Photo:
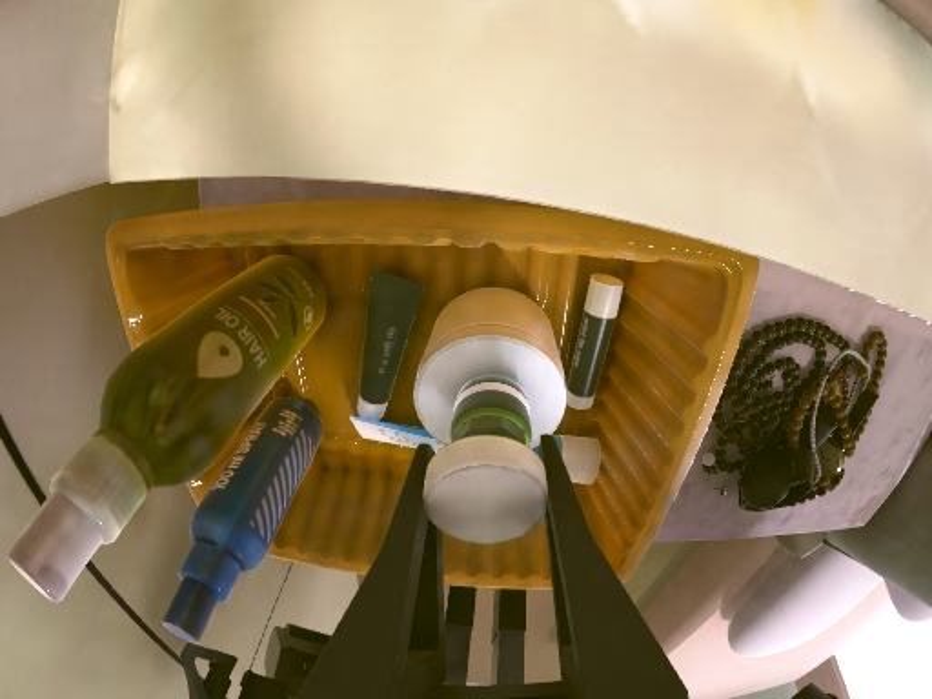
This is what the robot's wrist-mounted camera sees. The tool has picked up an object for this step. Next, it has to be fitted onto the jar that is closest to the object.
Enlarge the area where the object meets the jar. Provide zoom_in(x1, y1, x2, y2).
zoom_in(320, 300, 590, 570)
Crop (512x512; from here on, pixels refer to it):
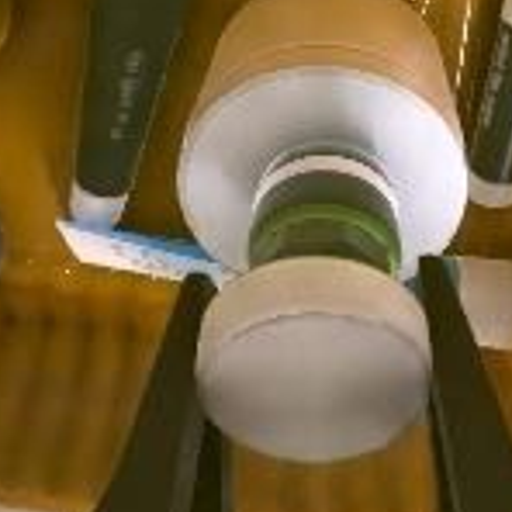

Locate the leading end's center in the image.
(314, 343)

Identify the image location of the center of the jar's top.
(322, 296)

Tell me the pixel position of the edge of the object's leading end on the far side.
(310, 418)

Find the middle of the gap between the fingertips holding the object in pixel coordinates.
(315, 277)

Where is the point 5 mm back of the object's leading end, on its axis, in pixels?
(314, 368)

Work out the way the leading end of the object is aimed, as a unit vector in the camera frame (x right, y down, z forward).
[0.04, -0.43, 0.90]

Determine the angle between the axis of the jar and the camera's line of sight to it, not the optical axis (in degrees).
42

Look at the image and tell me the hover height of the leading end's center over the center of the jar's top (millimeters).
28.2

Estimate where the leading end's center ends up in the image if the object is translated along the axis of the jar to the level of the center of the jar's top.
(322, 222)

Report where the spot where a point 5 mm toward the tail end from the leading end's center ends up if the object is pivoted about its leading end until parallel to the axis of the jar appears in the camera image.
(313, 369)

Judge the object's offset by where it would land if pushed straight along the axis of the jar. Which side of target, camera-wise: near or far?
Near.

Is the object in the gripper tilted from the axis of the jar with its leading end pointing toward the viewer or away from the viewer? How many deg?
2° away

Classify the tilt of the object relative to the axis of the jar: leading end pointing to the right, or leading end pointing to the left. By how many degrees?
2° left
